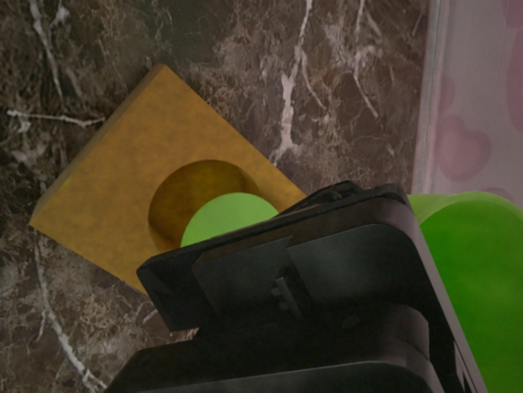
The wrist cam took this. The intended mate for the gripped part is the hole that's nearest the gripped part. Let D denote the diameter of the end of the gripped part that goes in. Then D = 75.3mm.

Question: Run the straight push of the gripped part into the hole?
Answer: No. Tilt the gripped part's tail end 8.6 degrees left and 15.5 degrees down in the image, pivoting on its leading end. Move the gripped part 13.6 mm left and 18.4 mm up in the image. Then slide it straight in.
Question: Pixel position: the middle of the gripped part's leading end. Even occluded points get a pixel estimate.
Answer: (237, 252)
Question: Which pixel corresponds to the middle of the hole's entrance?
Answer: (208, 216)
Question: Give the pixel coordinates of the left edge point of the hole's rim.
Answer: (148, 224)
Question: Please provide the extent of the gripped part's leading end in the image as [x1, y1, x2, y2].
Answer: [179, 192, 288, 312]
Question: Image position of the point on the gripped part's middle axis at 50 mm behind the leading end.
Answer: (276, 266)
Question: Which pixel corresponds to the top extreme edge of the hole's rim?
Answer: (205, 159)
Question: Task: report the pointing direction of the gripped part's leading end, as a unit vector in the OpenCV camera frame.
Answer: [-0.46, -0.03, 0.89]
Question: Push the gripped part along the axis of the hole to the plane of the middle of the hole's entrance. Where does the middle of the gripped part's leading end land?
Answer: (229, 239)
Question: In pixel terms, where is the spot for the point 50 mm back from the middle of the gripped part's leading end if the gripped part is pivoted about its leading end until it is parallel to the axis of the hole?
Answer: (264, 293)
